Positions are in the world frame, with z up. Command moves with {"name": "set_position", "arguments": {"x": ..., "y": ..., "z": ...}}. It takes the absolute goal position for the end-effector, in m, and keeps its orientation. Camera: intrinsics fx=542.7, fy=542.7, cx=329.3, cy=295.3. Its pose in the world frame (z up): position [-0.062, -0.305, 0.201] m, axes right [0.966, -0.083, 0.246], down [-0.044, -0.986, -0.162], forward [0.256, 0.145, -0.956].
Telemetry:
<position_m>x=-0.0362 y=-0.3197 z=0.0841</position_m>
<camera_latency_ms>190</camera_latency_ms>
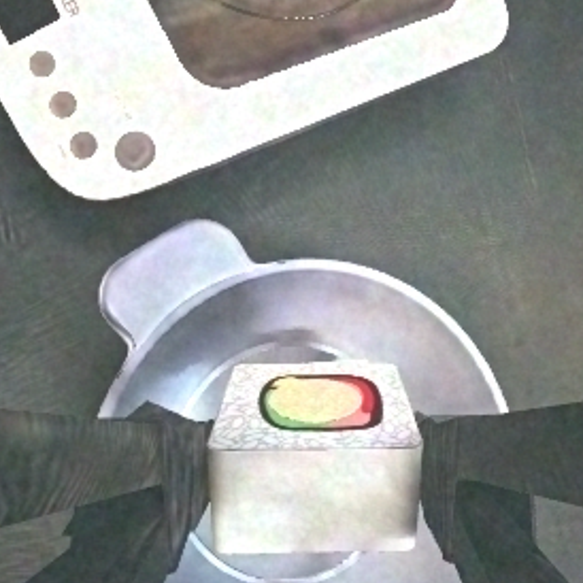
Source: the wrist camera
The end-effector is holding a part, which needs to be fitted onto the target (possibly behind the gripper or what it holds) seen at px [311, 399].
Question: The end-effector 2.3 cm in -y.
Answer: {"name": "set_position", "arguments": {"x": -0.0362, "y": -0.3427, "z": 0.0841}}
